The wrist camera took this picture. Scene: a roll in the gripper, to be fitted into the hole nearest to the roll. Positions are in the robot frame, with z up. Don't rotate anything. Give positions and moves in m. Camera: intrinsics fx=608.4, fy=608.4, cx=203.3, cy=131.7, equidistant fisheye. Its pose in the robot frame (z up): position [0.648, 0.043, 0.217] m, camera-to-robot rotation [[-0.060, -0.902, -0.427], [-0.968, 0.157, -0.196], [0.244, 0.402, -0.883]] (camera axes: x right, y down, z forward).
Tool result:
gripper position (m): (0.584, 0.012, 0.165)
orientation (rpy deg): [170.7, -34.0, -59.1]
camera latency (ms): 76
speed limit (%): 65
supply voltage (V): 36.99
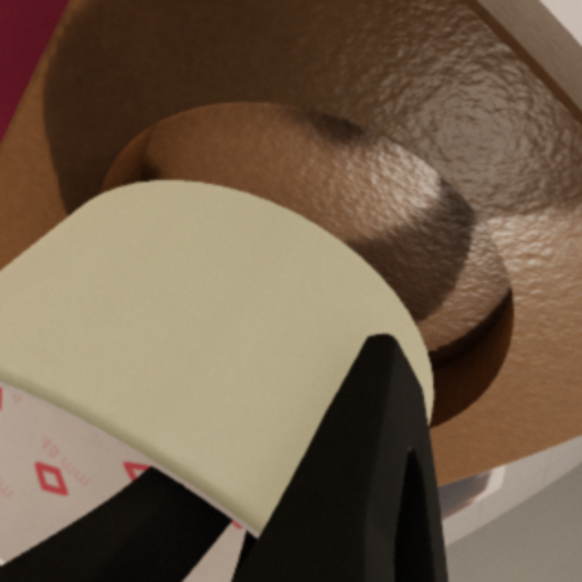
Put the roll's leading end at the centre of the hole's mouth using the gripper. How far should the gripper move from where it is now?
(0.010, -0.015, -0.004)
